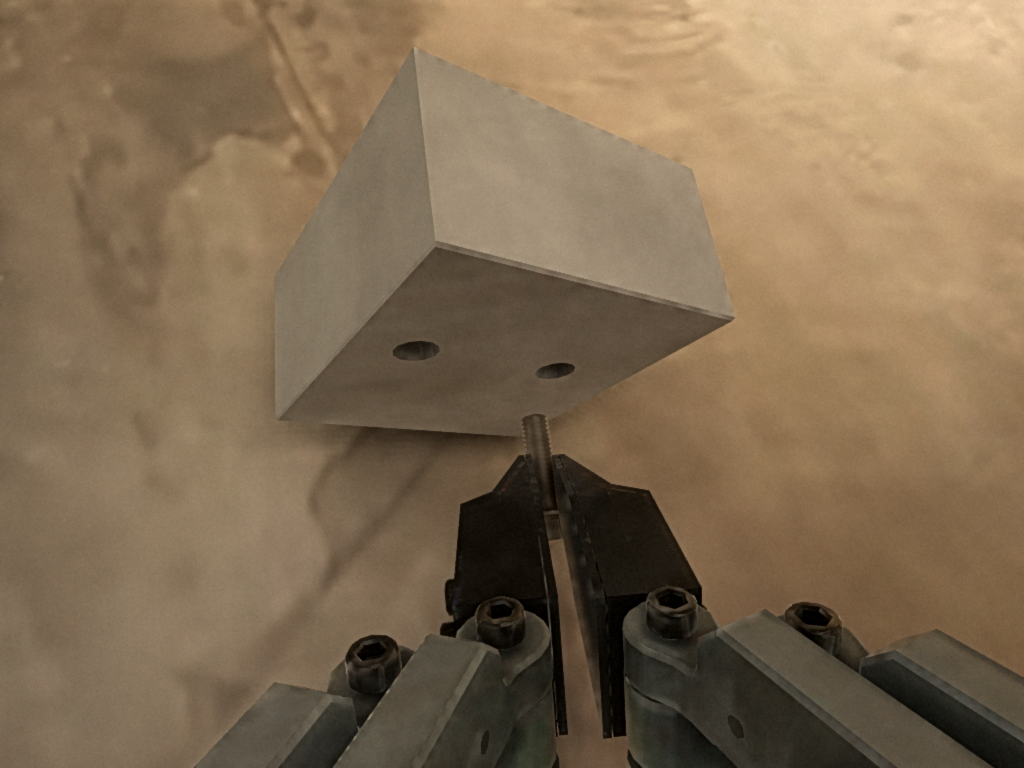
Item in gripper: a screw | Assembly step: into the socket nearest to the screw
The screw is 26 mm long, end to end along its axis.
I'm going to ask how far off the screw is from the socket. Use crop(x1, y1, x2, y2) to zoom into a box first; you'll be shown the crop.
crop(400, 270, 700, 570)
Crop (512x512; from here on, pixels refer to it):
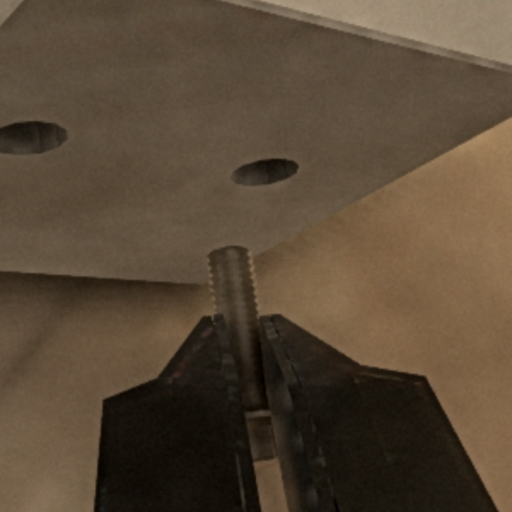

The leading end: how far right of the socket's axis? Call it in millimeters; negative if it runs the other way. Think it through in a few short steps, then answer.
Leading end at (228, 251), socket at (264, 172)
Gap along the axis ≈ 10.9 mm
Pushed straight in, it lands at (215, 171)
Its miss has a component of 48.1 px left
Scale that way ≈ 7.69 px/mm
Offset = 48.1 / 7.69 = 6.3 mm
=> -6.3

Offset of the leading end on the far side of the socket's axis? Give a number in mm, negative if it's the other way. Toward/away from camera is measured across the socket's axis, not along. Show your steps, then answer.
Leading end at (228, 251), socket at (264, 172)
Gap along the axis ≈ 10.9 mm
Pushed straight in, it lands at (215, 171)
Its miss has a component of 8.9 px towards the camera
Scale that way ≈ 2.84 px/mm
Offset = 8.9 / 2.84 = 3.1 mm
=> -3.1

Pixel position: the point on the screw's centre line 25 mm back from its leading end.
(257, 452)

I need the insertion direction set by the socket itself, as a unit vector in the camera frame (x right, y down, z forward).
[-0.14, -0.92, 0.36]

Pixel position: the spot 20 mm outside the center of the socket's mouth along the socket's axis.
(290, 319)

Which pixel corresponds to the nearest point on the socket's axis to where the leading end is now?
(278, 251)

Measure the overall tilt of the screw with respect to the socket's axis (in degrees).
1°
